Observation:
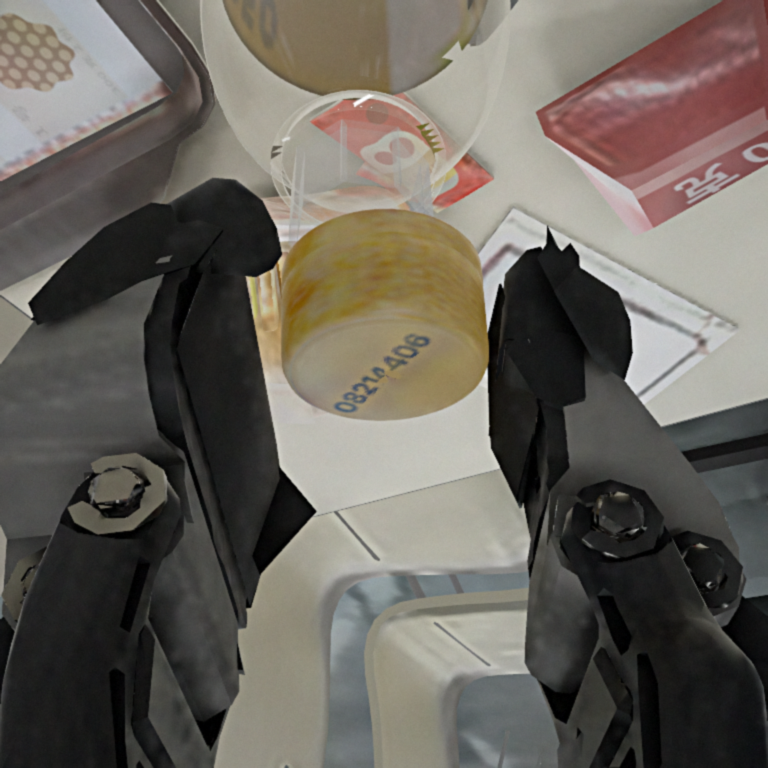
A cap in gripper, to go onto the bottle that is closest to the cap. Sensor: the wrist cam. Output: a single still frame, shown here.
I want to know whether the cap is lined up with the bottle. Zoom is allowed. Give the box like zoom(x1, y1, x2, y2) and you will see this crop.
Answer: zoom(150, 70, 580, 500)
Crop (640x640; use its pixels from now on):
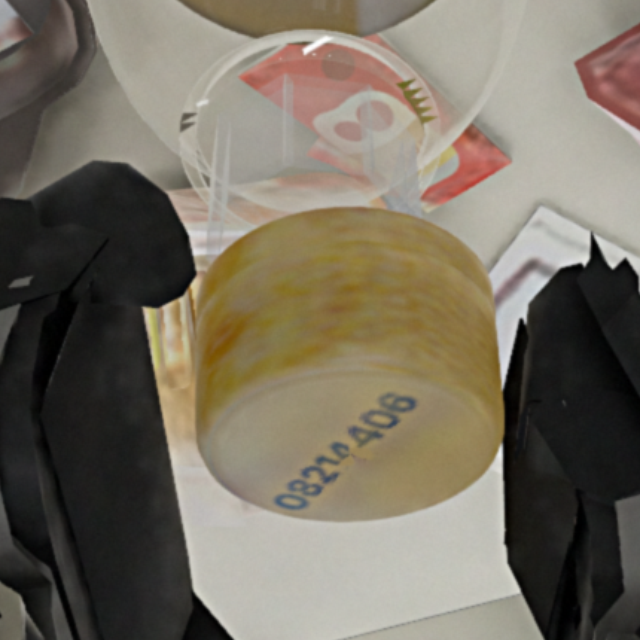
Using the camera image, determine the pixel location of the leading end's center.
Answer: [344, 306]
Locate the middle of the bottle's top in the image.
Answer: [313, 240]
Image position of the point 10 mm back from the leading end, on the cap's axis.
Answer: [348, 389]
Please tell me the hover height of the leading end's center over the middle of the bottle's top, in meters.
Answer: 0.0144
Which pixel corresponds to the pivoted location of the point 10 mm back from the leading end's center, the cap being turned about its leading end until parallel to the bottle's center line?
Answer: [346, 383]
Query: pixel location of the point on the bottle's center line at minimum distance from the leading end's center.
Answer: [313, 339]
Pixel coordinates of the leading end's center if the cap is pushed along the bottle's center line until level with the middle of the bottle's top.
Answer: [342, 207]
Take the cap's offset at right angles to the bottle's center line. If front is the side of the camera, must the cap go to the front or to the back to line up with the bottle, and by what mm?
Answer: To the back, 4.7 mm.
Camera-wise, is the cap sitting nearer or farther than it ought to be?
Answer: nearer
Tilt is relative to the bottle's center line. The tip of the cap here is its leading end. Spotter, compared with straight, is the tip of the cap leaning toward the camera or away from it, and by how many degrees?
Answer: Toward the camera, 5°
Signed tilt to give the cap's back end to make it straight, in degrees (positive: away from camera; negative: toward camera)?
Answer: -5°
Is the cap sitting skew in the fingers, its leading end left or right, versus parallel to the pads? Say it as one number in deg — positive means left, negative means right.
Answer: +1
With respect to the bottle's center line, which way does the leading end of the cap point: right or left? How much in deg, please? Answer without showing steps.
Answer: 1° left
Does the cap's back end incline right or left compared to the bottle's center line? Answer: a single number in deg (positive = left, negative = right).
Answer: -1
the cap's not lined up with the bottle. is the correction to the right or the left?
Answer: to the left
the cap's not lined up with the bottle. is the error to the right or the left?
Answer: to the right
